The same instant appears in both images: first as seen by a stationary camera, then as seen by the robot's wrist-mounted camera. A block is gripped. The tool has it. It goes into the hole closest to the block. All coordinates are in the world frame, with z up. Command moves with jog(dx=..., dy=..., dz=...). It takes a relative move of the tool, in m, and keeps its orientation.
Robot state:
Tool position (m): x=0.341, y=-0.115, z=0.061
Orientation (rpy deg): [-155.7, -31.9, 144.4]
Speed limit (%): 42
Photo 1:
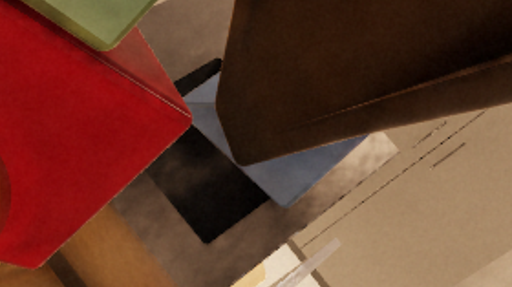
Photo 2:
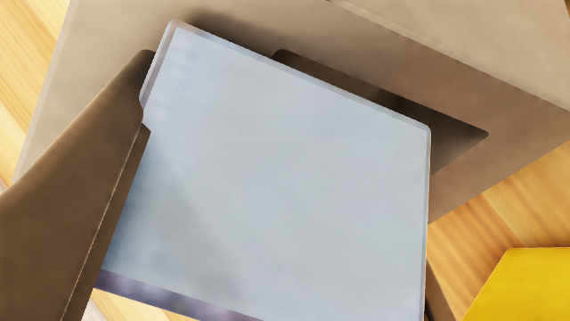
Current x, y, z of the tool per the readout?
x=0.341, y=-0.115, z=0.061
